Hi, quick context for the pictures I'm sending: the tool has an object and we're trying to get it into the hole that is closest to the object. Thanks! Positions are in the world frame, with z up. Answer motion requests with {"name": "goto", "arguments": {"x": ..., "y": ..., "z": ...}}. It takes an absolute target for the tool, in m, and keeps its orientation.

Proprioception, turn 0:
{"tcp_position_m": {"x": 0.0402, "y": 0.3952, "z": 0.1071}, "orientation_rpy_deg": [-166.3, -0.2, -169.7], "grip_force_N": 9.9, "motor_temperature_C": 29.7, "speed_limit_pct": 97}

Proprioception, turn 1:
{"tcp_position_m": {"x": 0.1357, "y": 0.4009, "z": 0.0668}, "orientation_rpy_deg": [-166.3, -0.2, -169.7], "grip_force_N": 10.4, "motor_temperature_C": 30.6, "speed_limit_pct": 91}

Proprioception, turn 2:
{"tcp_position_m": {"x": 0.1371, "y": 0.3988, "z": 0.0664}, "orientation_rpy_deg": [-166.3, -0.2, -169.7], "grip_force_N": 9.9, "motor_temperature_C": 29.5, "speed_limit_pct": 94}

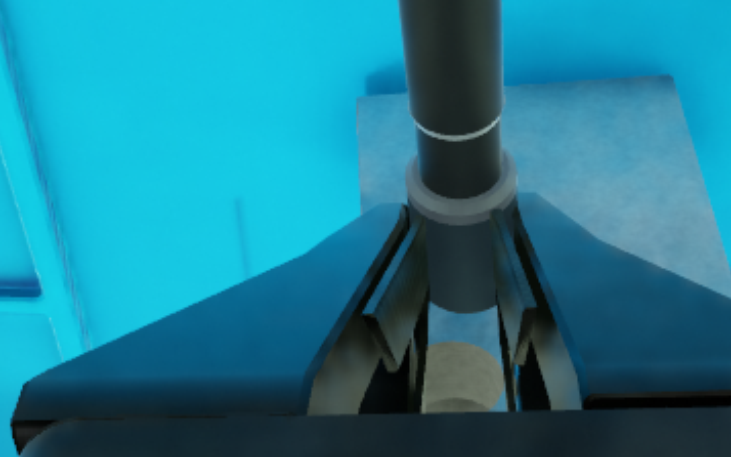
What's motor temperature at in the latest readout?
29.5 C
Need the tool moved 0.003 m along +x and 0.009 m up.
{"name": "goto", "arguments": {"x": 0.1401, "y": 0.3988, "z": 0.0754}}
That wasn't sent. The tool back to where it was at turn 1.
{"name": "goto", "arguments": {"x": 0.1357, "y": 0.4009, "z": 0.0668}}
